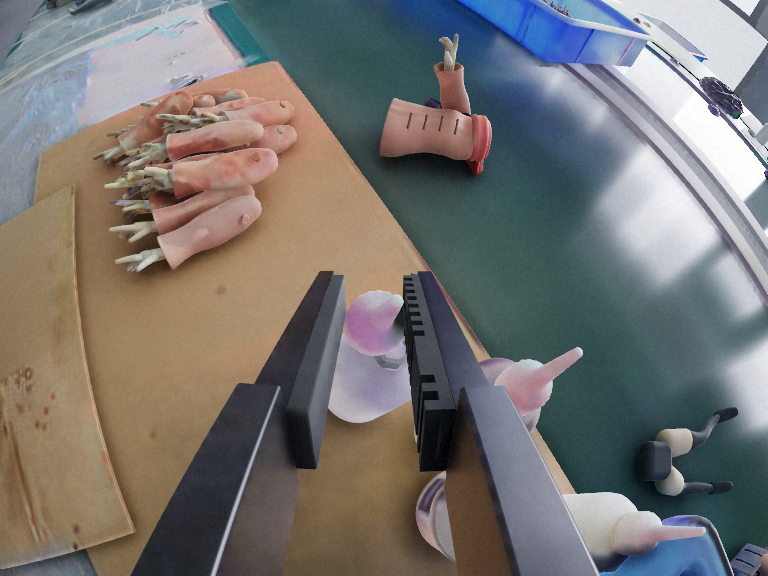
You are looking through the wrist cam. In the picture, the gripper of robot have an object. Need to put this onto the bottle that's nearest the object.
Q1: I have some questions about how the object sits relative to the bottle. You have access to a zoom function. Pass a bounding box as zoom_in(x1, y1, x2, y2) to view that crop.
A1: zoom_in(260, 190, 460, 390)
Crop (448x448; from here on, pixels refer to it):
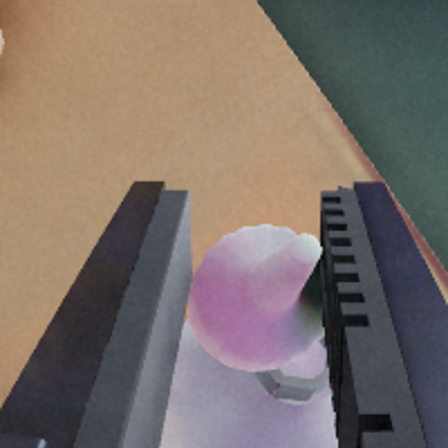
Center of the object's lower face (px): (252, 305)
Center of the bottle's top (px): (301, 344)
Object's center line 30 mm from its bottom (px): (291, 258)
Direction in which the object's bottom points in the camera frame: [-0.14, 0.24, 0.96]
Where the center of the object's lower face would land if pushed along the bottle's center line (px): (245, 329)

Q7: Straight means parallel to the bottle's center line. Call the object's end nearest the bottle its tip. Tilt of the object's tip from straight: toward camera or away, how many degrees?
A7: Away, 13°

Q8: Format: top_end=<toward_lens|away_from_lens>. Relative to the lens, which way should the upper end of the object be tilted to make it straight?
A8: top_end=away_from_lens

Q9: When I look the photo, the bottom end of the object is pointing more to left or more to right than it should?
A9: left
